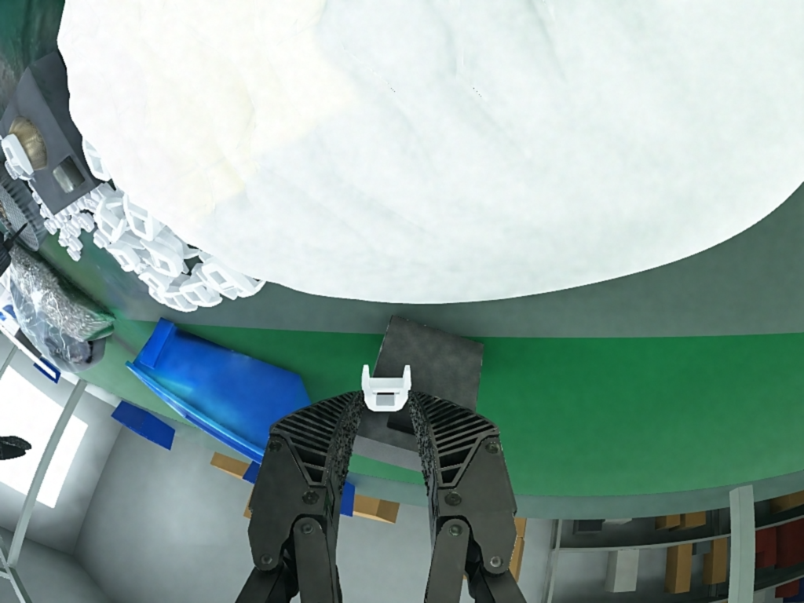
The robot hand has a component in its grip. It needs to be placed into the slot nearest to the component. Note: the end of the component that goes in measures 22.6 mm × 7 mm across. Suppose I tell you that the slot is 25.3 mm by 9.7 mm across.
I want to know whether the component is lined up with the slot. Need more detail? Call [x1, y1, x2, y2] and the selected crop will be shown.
[310, 340, 480, 510]
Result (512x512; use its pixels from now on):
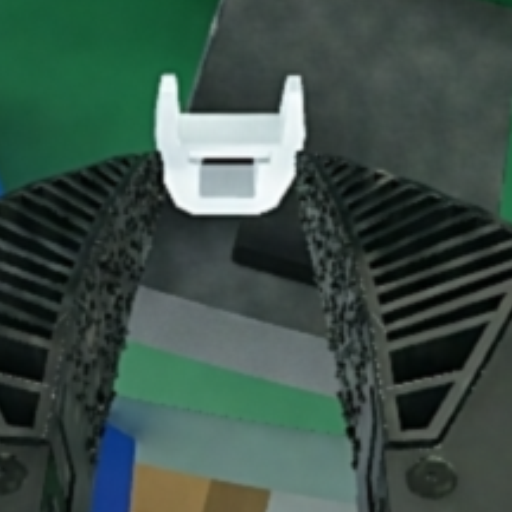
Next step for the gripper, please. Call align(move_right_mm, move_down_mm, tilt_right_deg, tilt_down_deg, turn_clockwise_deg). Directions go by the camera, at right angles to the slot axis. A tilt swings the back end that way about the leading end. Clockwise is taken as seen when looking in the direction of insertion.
align(14.5, 8.9, 8, 14, 15)
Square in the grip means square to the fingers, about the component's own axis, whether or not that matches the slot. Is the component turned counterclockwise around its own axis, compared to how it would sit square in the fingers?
yes
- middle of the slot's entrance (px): [306, 257]
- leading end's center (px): [225, 199]
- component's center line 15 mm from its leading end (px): [228, 148]
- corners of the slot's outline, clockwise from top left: [242, 211], [381, 250], [371, 301], [229, 262]
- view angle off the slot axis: 21°
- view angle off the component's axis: 33°
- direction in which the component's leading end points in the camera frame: [-0.07, 0.76, 0.64]
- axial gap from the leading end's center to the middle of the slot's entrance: 1.8 mm
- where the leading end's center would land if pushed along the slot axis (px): [223, 202]
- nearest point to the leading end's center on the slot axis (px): [309, 254]
